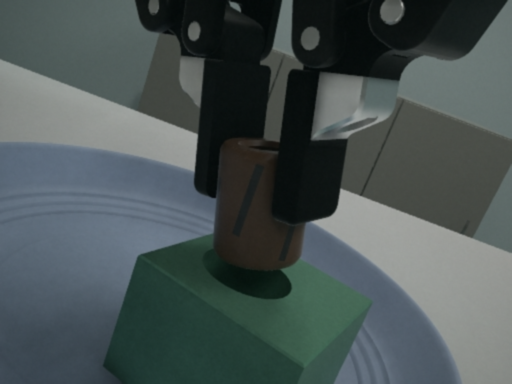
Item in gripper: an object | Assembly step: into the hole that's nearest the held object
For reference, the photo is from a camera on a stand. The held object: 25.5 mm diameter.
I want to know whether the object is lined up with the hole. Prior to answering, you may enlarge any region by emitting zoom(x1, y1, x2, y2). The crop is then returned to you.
zoom(130, 90, 360, 320)
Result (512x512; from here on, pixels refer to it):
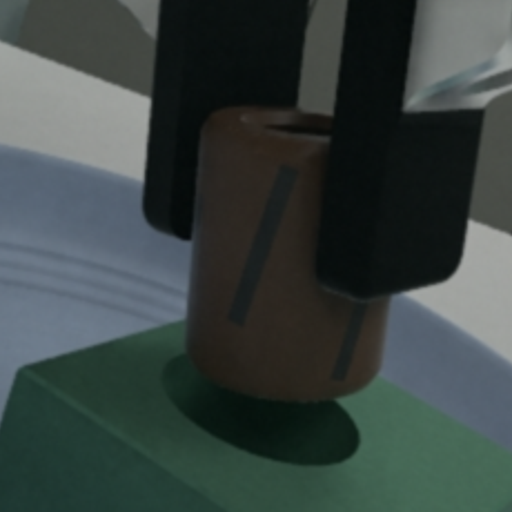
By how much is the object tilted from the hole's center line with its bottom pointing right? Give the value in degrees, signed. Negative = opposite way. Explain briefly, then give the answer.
Bottom at (281, 364)
30 mm back along its center line: (305, 136)
If it were straight, that would be at (365, 151)
The difference has a component of 61.6 px left
At about 8.21 px/mm, that's 61.6 / 8.21 = 7.5 mm
Its top leans asin(7.5 / 30) = 14° that way, so its bottom points right
=> 14
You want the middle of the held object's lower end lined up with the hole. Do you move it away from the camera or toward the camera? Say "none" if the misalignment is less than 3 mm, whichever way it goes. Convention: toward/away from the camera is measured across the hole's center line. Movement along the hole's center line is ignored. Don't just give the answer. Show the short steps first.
Bottom at (281, 364), hole at (261, 404)
Gap along the axis ≈ 7.0 mm
Pushed straight in, it lands at (263, 410)
Its miss has a component of 4.9 px toward the camera
Scale that way ≈ 3.28 px/mm
Offset = 4.9 / 3.28 = 1.5 mm
=> none
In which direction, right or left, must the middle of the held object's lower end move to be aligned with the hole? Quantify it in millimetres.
Left, 0.5 mm
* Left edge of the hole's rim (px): (164, 365)
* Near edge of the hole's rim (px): (243, 450)
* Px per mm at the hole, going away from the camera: 3.3
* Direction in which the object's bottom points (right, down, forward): [-0.10, 0.96, 0.25]
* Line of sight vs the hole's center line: 65°
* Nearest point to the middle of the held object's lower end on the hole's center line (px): (279, 359)
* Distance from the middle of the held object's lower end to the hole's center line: 1.6 mm
